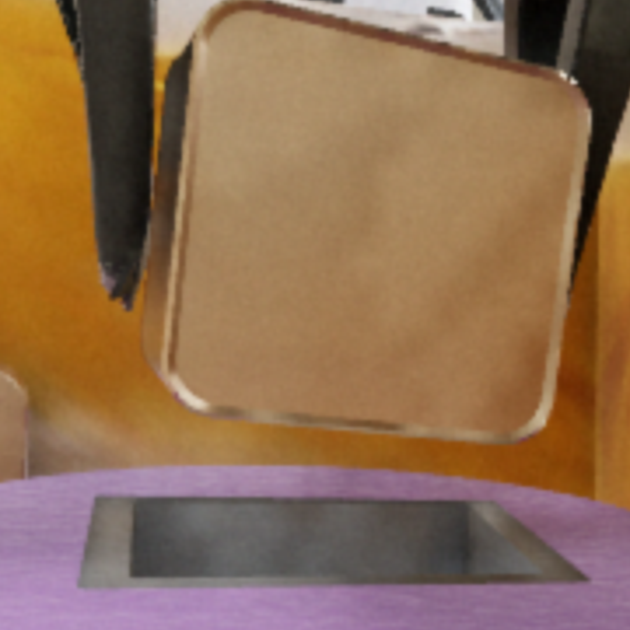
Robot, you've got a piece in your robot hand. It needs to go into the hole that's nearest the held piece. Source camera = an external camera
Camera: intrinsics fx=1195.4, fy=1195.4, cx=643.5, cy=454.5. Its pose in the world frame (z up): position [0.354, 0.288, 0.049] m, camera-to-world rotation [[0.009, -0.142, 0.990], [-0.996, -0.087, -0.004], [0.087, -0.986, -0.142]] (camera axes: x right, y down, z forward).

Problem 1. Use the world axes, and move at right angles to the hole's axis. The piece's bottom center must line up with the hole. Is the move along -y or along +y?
-y
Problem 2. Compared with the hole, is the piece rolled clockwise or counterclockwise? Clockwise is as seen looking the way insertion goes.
counterclockwise
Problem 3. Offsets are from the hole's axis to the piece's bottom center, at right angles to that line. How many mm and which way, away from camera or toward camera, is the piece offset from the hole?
4.0 mm away from the camera.
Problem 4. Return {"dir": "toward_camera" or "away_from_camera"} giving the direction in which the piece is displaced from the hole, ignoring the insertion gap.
{"dir": "away_from_camera"}
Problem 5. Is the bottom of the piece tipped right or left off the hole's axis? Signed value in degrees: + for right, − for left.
-4
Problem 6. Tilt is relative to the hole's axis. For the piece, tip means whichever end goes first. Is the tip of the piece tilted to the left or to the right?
The tip is tilted to the left.
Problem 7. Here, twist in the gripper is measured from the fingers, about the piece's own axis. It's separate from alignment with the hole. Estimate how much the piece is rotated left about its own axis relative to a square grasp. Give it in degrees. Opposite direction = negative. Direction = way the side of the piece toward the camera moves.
-4
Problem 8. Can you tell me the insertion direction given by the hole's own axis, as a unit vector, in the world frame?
[0.00, 0.00, -1.00]
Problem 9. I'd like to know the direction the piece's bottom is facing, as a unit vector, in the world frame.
[-0.04, 0.06, -1.00]
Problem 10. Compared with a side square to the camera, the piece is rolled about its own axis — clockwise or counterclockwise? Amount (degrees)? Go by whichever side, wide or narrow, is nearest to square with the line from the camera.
12° counterclockwise
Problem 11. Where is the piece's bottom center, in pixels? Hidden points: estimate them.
(333, 415)
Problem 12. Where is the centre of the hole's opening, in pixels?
(327, 535)
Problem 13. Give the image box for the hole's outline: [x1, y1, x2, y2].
[125, 501, 548, 578]
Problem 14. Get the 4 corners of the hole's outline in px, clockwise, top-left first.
(133, 501), (469, 505), (548, 573), (125, 578)
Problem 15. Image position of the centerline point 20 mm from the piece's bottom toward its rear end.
(350, 263)
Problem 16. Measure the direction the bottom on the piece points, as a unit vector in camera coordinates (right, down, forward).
[-0.14, 0.98, 0.11]
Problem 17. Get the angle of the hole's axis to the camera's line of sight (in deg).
77
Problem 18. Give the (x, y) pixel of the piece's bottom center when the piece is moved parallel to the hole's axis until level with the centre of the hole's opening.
(327, 528)
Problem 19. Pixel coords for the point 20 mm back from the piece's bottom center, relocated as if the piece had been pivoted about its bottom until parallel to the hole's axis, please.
(340, 262)
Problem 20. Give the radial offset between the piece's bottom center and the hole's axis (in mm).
4.0
